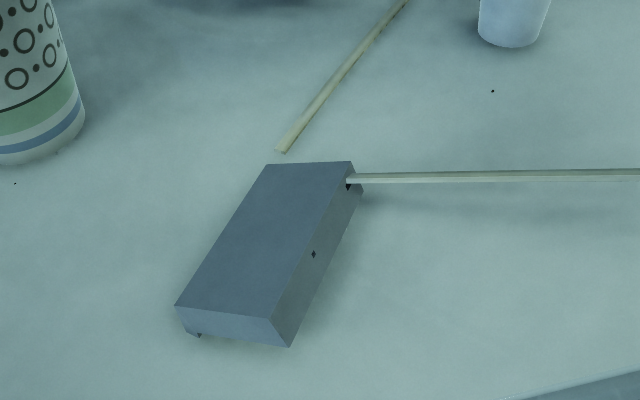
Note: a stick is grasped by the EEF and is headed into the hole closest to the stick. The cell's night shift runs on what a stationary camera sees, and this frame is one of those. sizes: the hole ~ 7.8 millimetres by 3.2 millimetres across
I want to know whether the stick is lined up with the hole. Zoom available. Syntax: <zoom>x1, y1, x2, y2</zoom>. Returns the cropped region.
<zoom>310, 120, 410, 220</zoom>
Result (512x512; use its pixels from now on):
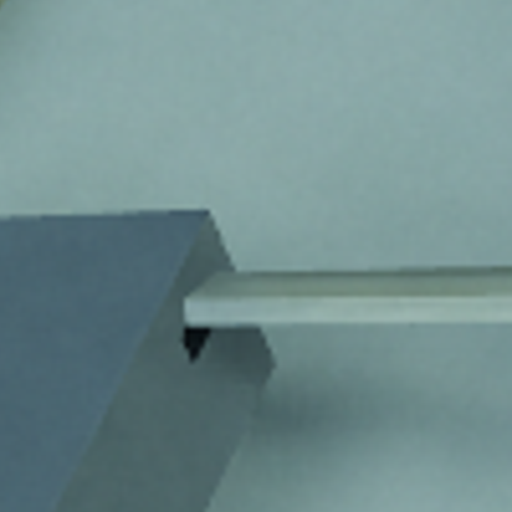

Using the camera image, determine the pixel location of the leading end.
[202, 298]

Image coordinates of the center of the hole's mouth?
[203, 319]

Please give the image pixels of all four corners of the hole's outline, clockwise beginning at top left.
[213, 273], [225, 301], [193, 365], [180, 337]

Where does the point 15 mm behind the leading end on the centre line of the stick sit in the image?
[370, 297]

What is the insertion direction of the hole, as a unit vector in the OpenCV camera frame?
[-0.85, 0.00, 0.52]

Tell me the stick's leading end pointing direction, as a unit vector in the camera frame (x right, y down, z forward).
[-0.85, -0.01, 0.53]

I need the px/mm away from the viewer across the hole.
5.7

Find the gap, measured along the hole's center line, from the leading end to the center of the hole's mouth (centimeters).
0.18 cm

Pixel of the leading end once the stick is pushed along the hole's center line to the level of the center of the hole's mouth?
[183, 299]

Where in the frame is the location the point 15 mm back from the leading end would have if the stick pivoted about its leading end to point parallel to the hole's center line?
[370, 295]

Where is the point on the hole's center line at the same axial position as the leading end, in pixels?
[222, 318]

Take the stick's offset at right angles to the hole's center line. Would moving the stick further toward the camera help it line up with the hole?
No

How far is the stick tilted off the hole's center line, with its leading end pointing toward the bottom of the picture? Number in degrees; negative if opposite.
-1

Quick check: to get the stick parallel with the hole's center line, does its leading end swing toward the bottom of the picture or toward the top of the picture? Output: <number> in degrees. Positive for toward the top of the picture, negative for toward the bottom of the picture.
-1

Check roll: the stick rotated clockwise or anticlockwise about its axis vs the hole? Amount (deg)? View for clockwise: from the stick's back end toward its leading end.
Can't tell exactly from this view: somewhere between 40 deg clockwise and 11 deg clockwise. A closer look or another angle would help.
